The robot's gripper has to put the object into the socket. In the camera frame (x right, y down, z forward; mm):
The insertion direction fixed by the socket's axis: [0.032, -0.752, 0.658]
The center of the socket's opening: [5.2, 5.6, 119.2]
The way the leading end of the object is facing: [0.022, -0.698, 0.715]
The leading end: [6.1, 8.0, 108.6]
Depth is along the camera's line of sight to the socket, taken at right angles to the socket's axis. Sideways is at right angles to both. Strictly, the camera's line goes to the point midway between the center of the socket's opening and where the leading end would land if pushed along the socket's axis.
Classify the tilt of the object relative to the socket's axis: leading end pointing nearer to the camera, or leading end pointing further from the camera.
further
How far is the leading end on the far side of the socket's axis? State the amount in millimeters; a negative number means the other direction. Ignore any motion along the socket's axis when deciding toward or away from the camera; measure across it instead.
-6
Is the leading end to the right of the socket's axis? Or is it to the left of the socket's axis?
right
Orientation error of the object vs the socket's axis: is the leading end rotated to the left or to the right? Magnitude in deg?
left, 1°
